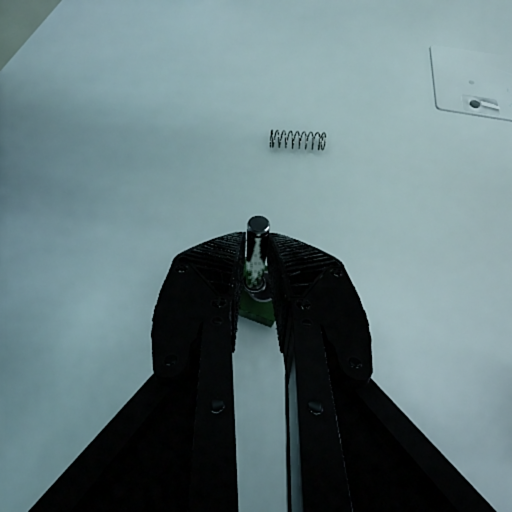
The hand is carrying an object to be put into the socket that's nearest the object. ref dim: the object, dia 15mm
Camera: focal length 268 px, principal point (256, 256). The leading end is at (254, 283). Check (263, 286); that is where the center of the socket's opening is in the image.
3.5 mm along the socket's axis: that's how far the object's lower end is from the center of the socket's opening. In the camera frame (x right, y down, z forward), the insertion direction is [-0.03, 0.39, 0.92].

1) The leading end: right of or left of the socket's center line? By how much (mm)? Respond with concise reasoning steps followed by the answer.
Leading end at (254, 283), socket at (263, 286)
Gap along the axis ≈ 3.5 mm
Pushed straight in, it lands at (254, 285)
Its miss has a component of 9.0 px left
Scale that way ≈ 1.54 px/mm
Offset = 9.0 / 1.54 = 5.8 mm
Answer: 5.8 mm left
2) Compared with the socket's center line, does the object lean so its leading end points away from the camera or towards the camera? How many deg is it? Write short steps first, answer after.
Leading end at (254, 283)
50 mm back along its center line: (258, 233)
If it were straight, that would be at (257, 252)
The difference has a component of 20.0 px away from the camera
At about 1.9 px/mm, that's 20.0 / 1.9 = 10.5 mm
Its back end leans asin(10.5 / 50) = 12° that way, so its leading end points towards the camera
Answer: 12 degrees towards
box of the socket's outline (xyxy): [248, 272, 277, 299]
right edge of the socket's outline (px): (277, 288)
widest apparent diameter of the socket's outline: 28 px
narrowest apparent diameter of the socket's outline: 27 px
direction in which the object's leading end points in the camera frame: [-0.04, 0.57, 0.82]
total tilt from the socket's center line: 12 degrees
